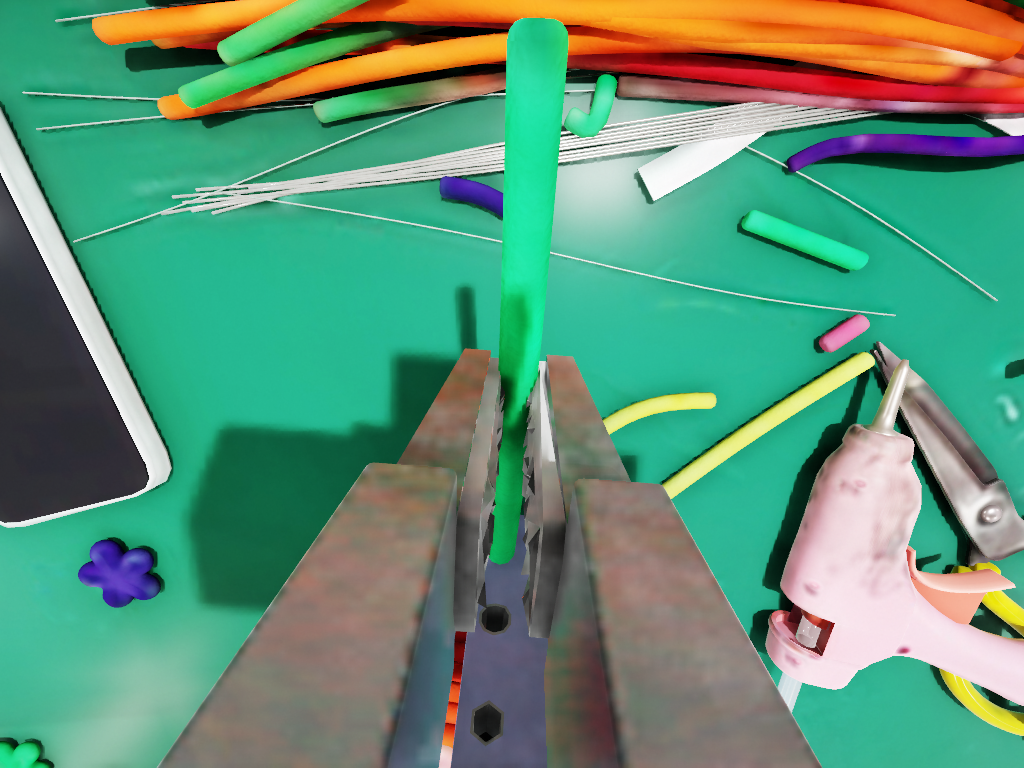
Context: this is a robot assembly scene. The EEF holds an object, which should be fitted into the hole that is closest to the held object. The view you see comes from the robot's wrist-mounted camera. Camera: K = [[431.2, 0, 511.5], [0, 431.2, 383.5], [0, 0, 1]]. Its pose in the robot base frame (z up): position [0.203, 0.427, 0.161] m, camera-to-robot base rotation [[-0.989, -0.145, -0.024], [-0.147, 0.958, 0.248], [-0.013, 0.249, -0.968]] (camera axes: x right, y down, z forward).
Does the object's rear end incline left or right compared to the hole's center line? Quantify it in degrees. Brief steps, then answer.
Leading end at [500, 554]
50 mm back along its center line: [513, 373]
If it were straight, that would be at [517, 373]
The difference has a component of 3.4 px left
At about 6.38 px/mm, that's 3.4 / 6.38 = 0.5 mm
Its rear end leans asin(0.5 / 50) = 1° that way, so its leading end points right
Final answer: left, 1°

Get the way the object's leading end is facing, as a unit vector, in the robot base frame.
[-0.07, 0.92, -0.38]

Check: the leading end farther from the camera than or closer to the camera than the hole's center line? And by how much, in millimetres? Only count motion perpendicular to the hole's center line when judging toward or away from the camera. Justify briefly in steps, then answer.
Leading end at [500, 554], hole at [495, 618]
Gap along the axis ≈ 34.5 mm
Pushed straight in, it lands at [493, 626]
Its miss has a component of 8.2 px closer to the camera
Scale that way ≈ 3.78 px/mm
Offset = 8.2 / 3.78 = 2.2 mm
Final answer: closer, 2.2 mm

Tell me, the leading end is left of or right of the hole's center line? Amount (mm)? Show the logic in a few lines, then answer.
Leading end at [500, 554], hole at [495, 618]
Gap along the axis ≈ 34.5 mm
Pushed straight in, it lands at [493, 626]
Its miss has a component of 0.6 px left
Scale that way ≈ 3.64 px/mm
Offset = 0.6 / 3.64 = 0.2 mm
Final answer: left, 0.2 mm

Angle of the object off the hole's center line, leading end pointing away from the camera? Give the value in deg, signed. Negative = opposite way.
0

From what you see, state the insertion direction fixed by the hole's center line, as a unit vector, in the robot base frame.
[-0.06, 0.93, -0.37]
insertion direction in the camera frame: [-0.07, 0.80, 0.59]
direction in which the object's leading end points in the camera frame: [-0.06, 0.80, 0.59]
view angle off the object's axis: 32°
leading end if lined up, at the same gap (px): [501, 546]
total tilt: 1°
